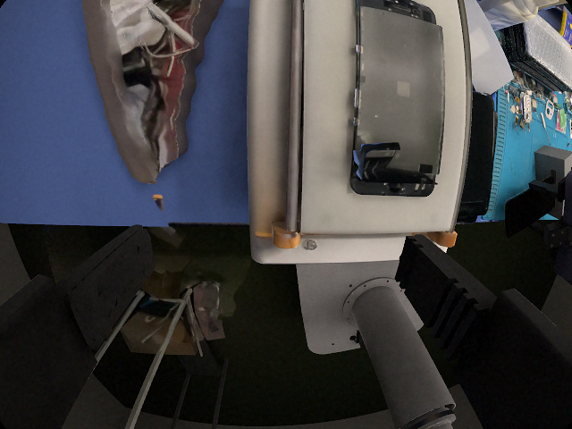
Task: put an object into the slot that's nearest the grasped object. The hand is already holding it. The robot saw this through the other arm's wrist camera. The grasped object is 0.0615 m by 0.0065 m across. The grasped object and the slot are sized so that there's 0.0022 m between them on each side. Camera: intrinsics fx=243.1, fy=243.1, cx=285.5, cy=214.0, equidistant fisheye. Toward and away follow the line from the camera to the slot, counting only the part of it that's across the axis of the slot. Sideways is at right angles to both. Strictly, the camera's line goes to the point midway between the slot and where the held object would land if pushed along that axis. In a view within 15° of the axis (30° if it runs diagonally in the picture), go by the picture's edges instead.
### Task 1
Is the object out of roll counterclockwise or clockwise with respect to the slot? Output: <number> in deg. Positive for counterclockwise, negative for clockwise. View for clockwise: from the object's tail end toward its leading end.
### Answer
1.0

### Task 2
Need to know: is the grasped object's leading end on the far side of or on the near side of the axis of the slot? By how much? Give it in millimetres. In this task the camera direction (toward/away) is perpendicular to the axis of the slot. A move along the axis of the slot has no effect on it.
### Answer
Hard to tell from this view: somewhere between 1.0 mm to the far side and 11.0 mm to the far side. I'd look again from closer, or from another side.

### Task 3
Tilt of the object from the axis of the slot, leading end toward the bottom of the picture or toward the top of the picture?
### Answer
Down

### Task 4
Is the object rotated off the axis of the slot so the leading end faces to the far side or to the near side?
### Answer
Near side

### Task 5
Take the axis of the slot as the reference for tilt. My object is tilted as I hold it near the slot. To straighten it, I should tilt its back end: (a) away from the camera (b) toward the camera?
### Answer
b

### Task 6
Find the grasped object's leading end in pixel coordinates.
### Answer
(552, 192)

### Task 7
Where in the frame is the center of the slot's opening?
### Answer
(553, 188)

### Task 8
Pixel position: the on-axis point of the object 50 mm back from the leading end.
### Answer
(536, 202)

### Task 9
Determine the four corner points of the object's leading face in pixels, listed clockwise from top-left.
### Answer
(551, 175), (554, 176), (553, 207), (550, 206)

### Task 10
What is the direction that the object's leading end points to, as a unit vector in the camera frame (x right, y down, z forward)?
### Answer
[0.91, -0.35, -0.22]

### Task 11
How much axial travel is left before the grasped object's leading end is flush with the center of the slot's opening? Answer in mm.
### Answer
Can't tell exactly at this size: probably 0 to 31 mm. A closer look would help.

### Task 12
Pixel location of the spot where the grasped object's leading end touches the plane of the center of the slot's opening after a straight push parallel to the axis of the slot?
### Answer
(553, 191)

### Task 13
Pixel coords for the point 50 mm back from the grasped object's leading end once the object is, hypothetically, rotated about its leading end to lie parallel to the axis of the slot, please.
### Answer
(538, 204)
